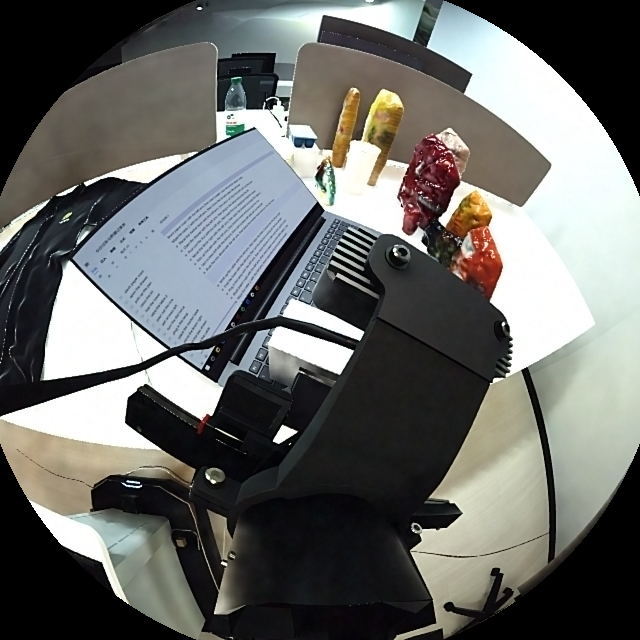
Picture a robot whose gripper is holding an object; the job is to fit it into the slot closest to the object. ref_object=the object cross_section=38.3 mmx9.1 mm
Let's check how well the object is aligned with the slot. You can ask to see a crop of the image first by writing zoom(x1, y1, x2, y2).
zoom(280, 340, 380, 440)
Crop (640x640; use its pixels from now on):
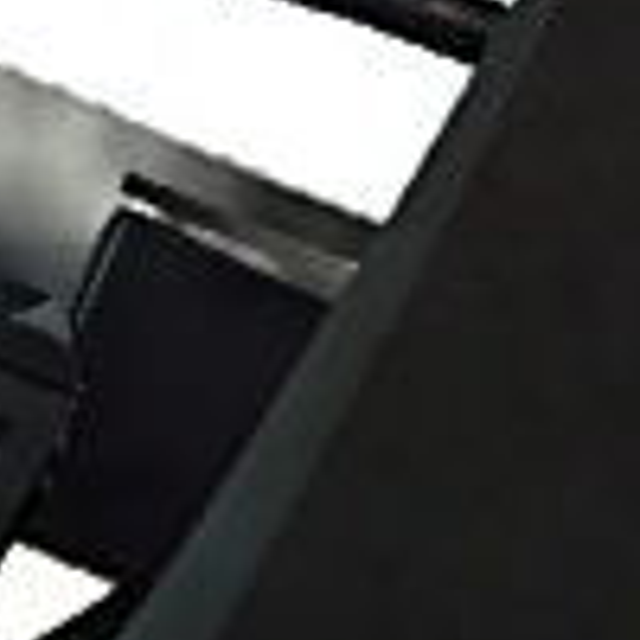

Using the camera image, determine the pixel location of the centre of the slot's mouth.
(269,243)

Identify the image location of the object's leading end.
(255,279)

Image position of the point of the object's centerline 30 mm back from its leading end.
(168,510)

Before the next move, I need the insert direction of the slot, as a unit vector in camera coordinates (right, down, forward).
[0.34, -0.79, 0.51]

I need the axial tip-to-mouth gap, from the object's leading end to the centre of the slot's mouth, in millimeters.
6.4 mm

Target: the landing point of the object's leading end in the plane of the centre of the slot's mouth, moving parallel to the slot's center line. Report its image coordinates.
(273,232)

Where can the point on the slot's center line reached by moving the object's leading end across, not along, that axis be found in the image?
(252,289)

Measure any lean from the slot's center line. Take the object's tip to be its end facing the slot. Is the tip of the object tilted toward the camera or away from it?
away

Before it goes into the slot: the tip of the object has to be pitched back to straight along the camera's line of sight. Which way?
Toward the lens

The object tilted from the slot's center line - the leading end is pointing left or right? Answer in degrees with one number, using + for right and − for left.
-1

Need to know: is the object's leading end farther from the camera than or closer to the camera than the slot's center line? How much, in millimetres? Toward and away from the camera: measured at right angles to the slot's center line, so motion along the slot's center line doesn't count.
Hard to tell from this view: probably between 7.0 mm closer and 4.0 mm farther. I'd look again from closer, or from another side.

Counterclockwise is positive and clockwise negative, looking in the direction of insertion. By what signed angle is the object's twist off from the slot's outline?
-9°

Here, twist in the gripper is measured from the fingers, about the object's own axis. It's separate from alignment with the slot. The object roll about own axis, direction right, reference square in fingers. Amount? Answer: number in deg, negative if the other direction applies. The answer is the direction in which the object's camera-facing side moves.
+1

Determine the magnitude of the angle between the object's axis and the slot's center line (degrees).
7°
